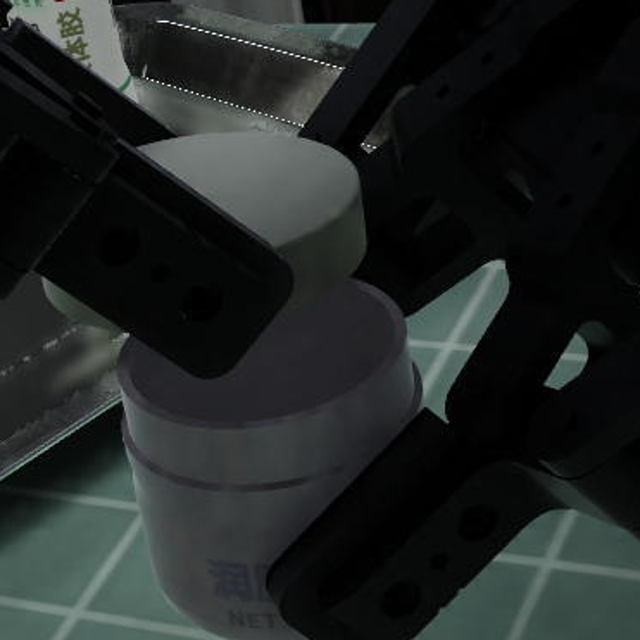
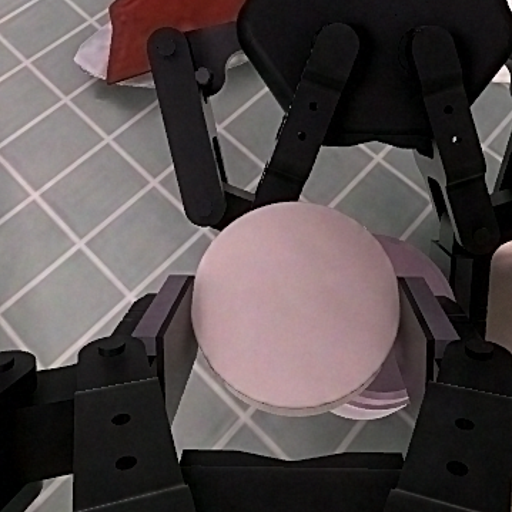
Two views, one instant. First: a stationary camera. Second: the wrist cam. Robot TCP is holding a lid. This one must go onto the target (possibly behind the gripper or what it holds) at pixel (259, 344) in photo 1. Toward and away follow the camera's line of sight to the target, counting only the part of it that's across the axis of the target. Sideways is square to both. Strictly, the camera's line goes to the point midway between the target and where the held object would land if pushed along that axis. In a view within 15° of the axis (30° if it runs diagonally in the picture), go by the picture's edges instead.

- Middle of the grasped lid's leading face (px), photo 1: (204, 259)
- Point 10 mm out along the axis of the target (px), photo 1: (249, 289)
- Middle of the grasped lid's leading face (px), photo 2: (295, 308)
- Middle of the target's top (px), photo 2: (376, 310)
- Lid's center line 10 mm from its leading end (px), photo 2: (295, 295)
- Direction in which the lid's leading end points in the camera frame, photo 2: [0.03, 0.57, 0.82]
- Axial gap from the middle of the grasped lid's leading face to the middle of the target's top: 4 mm
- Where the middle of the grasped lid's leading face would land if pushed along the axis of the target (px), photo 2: (294, 312)
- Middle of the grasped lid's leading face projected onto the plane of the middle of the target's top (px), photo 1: (208, 282)

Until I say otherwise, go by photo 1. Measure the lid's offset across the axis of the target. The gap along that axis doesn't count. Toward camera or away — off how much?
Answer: 22 mm away from the camera.

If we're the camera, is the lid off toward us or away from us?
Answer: away from us

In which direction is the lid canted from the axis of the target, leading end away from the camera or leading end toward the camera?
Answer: Toward

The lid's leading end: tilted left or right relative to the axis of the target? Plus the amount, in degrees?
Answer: Left, 3°

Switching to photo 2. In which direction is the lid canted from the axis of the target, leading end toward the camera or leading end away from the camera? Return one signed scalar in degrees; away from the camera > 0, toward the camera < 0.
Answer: -1

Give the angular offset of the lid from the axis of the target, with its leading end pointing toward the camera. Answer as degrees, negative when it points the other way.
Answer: 1

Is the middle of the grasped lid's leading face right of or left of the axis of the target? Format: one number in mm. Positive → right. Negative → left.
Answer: -20

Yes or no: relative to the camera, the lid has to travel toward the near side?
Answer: No

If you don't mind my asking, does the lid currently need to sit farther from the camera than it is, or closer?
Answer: farther
